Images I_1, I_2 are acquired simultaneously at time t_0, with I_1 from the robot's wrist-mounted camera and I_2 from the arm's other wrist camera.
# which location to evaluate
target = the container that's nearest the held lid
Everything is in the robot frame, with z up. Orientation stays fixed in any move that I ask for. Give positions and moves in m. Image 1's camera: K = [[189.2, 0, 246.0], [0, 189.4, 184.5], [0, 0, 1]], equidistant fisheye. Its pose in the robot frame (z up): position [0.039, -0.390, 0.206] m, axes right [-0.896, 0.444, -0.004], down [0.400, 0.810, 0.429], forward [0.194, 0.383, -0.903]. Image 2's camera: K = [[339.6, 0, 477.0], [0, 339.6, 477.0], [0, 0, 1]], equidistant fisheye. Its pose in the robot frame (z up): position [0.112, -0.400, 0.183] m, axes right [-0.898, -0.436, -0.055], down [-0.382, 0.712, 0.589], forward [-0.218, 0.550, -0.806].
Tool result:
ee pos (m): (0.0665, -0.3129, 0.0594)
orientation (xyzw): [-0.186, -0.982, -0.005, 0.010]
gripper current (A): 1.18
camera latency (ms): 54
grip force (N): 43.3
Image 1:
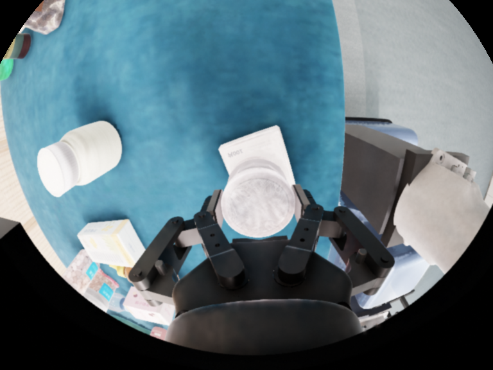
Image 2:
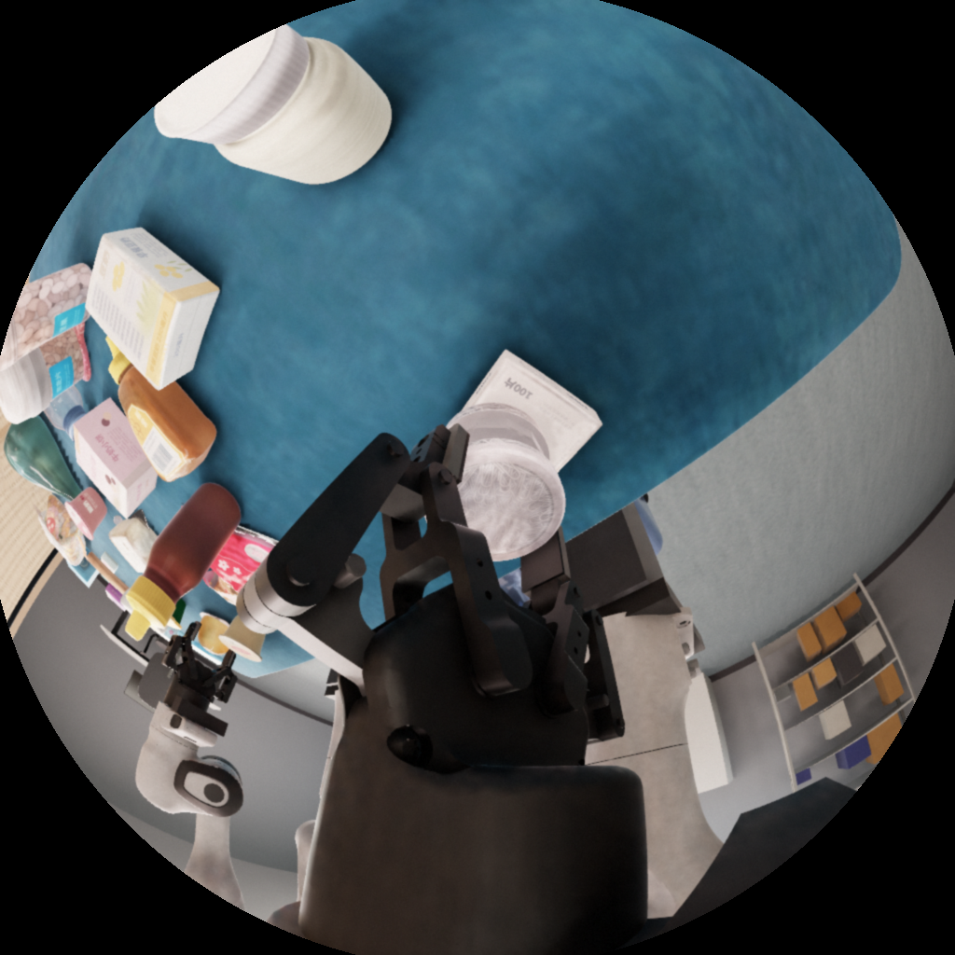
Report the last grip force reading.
43.3 N
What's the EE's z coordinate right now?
0.0594 m
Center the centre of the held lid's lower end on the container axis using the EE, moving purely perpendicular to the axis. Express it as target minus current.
(0.0003, 0.0028, 0.0000)
